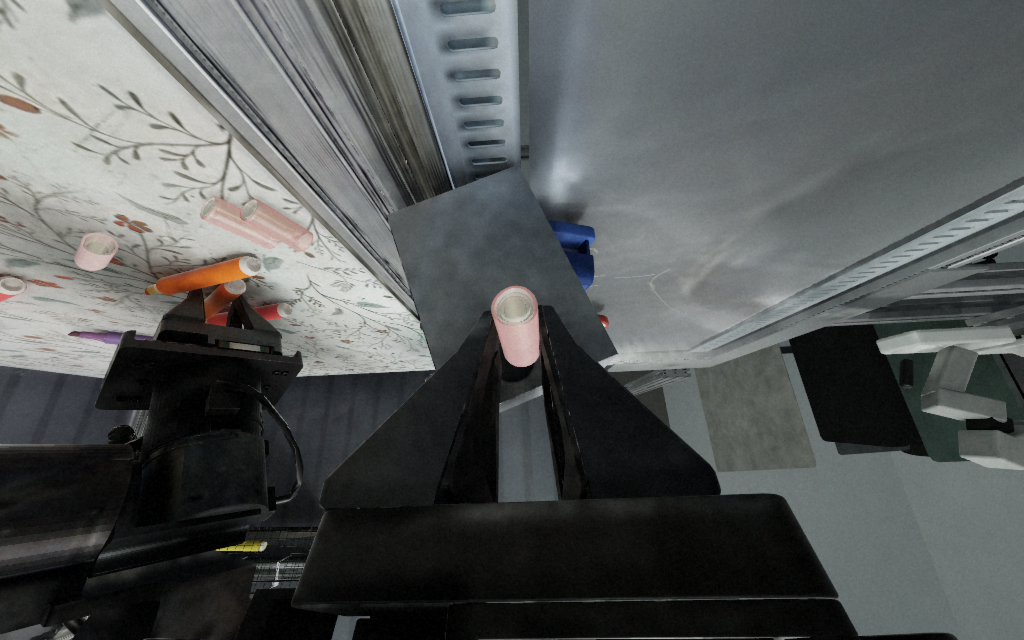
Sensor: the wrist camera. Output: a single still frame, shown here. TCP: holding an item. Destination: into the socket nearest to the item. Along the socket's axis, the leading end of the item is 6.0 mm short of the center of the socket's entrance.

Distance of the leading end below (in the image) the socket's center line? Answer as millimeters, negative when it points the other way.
-3.0
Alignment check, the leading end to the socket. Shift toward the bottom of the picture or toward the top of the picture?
down
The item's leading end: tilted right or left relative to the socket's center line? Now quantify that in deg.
1 degree right
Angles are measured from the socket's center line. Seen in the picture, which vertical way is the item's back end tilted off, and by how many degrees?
Up, 10°
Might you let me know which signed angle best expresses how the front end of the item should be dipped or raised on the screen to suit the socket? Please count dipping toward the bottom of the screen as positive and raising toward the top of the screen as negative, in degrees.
-10°
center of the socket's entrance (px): (512, 360)
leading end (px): (521, 349)
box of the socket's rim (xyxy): [490, 339, 534, 382]
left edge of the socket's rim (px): (490, 360)
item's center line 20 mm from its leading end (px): (518, 327)
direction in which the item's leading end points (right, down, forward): [0.09, 0.48, 0.87]
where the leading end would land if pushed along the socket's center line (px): (522, 353)
